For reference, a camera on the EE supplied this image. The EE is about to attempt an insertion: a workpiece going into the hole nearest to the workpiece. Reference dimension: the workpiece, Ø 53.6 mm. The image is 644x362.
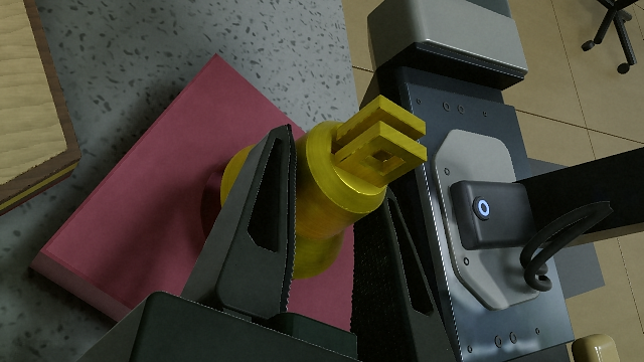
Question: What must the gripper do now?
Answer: Swing the workpiece's rear end 6 deg down in the image and 6 deg towards the camera, pivoting on its leading end. Move the workpiece 0.0009 m away from the camera. Then guide it straight in.
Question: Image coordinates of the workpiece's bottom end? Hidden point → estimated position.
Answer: [287, 207]
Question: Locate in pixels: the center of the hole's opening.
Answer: [266, 216]
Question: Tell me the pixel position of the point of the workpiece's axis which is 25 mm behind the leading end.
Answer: [328, 179]
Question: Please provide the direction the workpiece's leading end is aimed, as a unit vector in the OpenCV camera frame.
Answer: [-0.59, 0.41, 0.70]
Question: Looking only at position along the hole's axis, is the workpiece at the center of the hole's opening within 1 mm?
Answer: no
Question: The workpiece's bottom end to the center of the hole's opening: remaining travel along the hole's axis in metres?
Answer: 0.0172 m
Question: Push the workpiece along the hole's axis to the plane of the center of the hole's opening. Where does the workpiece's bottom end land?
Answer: [264, 217]
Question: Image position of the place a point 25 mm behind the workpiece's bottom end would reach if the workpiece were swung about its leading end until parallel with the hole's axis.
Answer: [326, 189]
